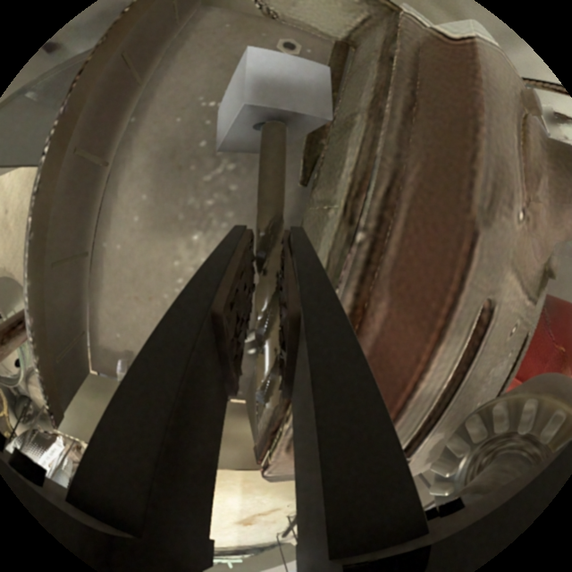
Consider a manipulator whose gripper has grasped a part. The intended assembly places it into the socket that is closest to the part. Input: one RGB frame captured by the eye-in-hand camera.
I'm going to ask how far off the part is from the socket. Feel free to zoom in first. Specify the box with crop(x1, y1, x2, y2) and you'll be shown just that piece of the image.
crop(190, 50, 340, 200)
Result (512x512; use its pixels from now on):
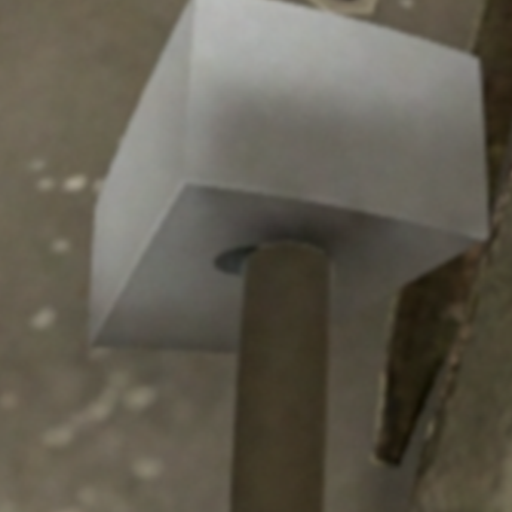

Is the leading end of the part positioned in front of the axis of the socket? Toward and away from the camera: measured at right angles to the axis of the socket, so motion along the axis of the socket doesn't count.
yes

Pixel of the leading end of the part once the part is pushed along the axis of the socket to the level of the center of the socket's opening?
(288, 245)

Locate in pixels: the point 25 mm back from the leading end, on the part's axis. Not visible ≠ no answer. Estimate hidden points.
(278, 453)

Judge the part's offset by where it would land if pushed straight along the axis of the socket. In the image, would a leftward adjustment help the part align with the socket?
Yes

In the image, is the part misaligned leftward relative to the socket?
No

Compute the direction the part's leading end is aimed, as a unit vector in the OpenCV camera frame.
[0.03, -0.99, -0.15]

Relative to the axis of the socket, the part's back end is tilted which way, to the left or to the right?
left

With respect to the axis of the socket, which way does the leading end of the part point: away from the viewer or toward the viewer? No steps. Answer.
away

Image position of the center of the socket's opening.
(258, 262)

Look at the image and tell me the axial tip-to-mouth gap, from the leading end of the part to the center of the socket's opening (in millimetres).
1.9 mm

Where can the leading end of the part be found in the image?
(288, 259)
